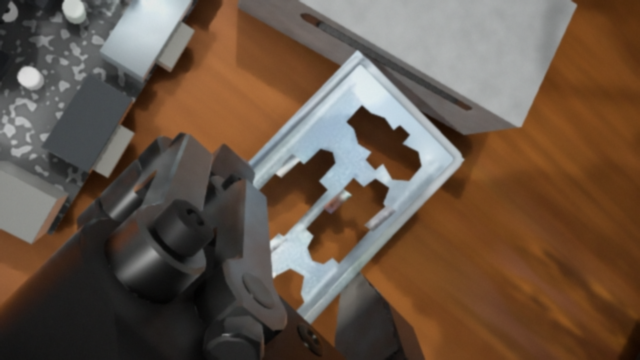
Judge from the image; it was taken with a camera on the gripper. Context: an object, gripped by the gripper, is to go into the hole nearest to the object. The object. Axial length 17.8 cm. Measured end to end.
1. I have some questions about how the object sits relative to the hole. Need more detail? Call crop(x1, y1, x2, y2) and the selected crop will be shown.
crop(200, 0, 560, 360)
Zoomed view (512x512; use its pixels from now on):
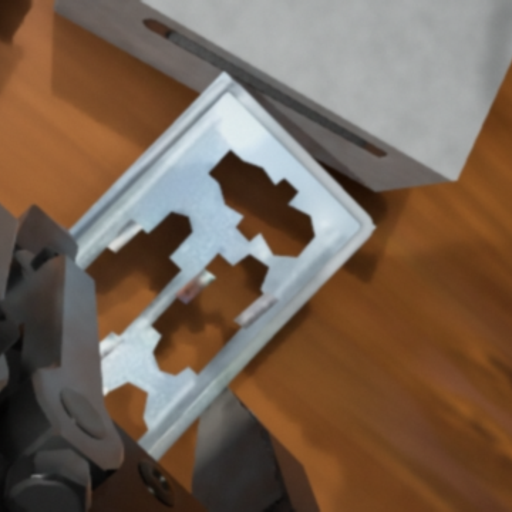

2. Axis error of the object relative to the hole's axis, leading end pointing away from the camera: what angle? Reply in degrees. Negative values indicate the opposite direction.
1

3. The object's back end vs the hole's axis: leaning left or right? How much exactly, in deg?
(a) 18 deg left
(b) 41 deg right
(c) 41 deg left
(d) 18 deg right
a

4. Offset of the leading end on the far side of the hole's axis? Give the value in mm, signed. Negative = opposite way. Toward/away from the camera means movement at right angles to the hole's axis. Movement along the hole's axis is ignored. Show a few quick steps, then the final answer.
Leading end at (305, 148), hole at (268, 89)
Gap along the axis ≈ 8.5 mm
Pushed straight in, it lands at (321, 114)
Its miss has a component of 0.3 px away from the camera
Scale that way ≈ 1.42 px/mm
Offset = 0.3 / 1.42 = 0.2 mm
Answer: 0.2

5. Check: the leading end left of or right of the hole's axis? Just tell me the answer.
right

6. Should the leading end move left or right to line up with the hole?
left

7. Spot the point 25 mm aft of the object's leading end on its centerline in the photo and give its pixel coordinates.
(230, 227)

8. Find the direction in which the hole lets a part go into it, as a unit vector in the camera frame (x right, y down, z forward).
[0.44, -0.90, 0.09]

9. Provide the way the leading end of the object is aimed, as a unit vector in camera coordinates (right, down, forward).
[0.69, -0.72, 0.09]
